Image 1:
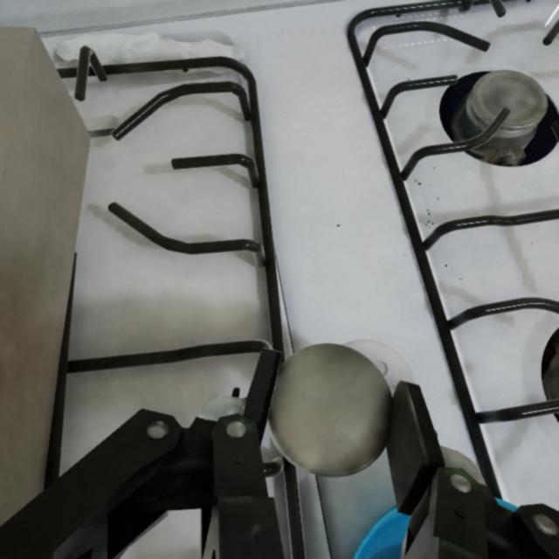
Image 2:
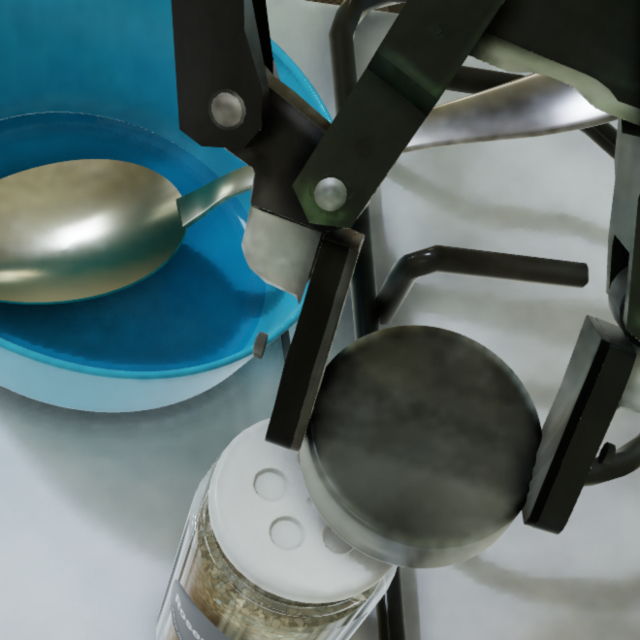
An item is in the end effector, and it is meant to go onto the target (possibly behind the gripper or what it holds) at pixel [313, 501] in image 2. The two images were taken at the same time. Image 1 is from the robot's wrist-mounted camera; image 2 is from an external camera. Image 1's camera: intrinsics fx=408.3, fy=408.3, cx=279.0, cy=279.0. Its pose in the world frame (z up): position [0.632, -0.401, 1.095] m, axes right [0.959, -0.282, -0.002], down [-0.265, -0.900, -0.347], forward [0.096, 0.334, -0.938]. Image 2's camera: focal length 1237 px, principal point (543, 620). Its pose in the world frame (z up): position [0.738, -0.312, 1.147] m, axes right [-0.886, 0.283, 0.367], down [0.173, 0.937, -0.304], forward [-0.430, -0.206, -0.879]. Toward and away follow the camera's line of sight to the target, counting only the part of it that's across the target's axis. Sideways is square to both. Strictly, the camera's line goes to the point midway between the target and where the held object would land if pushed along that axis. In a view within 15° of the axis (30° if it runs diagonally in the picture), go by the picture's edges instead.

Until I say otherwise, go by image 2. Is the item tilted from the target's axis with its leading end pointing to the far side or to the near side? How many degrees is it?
5° to the far side
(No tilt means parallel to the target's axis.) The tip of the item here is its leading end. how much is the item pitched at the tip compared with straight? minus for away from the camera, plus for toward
-5°
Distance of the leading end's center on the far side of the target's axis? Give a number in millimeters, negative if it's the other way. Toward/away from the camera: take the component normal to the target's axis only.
16
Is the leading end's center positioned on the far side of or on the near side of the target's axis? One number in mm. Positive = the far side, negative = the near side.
16
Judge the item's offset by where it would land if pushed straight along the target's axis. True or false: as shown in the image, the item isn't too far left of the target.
True
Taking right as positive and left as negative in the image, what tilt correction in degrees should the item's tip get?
-3°
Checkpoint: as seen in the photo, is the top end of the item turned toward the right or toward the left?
left
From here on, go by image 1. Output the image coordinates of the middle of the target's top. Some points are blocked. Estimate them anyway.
(368, 386)
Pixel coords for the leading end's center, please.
(324, 409)
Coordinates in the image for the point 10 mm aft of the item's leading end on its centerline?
(329, 407)
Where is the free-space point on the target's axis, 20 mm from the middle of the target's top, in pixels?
(380, 380)
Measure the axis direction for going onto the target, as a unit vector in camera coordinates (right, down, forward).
[0.00, 0.35, 0.94]
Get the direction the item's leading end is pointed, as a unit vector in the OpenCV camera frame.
[-0.09, 0.40, 0.91]
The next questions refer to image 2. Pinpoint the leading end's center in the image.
(415, 460)
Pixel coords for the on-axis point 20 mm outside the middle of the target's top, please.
(336, 458)
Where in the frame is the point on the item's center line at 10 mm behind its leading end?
(425, 440)
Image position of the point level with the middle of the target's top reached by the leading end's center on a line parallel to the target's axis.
(407, 472)
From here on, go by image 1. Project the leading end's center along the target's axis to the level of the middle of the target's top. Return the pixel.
(322, 410)
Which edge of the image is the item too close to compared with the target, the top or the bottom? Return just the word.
bottom
